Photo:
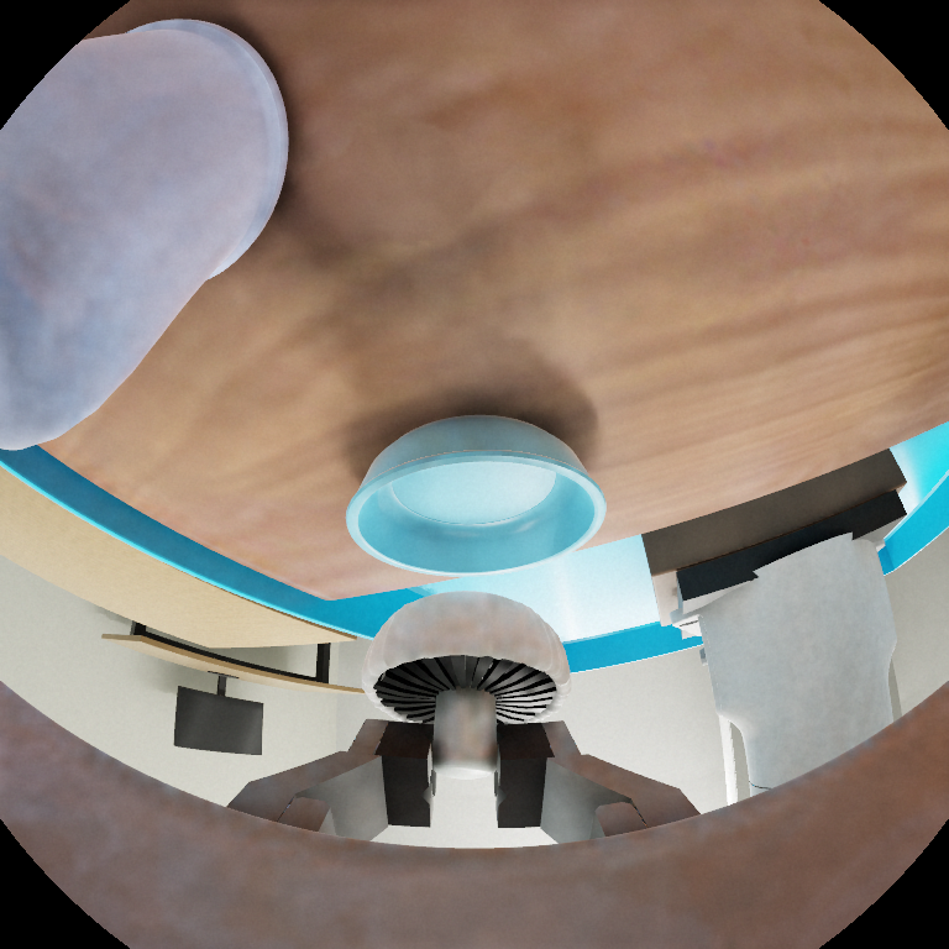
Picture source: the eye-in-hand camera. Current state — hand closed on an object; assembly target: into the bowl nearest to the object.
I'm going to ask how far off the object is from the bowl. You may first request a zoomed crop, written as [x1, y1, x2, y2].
[120, 350, 660, 890]
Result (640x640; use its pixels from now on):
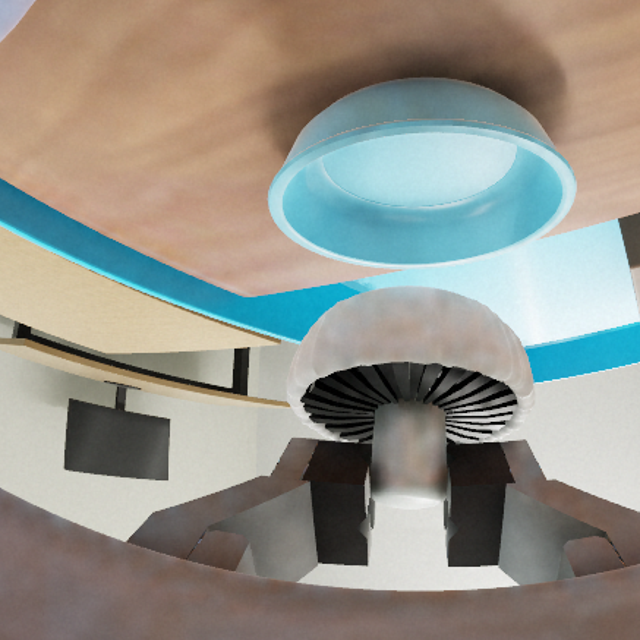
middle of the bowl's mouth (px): (423, 217)
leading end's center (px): (412, 335)
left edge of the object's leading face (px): (326, 333)
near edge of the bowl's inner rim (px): (422, 134)
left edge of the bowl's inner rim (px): (285, 222)
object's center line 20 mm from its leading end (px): (410, 422)
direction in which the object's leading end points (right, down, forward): [0.01, -0.55, 0.83]
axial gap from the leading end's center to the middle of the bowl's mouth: 0.0288 m
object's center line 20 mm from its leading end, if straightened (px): (416, 430)
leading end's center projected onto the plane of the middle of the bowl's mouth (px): (407, 211)

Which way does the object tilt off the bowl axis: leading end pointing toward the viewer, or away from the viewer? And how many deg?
22° away

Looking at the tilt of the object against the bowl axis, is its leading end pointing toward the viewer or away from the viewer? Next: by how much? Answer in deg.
22° away

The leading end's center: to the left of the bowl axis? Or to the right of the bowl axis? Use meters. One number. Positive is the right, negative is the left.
-0.0037

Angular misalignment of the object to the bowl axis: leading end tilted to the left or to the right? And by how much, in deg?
3° right

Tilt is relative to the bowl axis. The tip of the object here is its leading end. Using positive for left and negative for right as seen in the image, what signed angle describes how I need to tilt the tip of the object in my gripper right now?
3°

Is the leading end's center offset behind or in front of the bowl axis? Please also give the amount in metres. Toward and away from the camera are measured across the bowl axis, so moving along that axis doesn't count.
0.0036 m in front
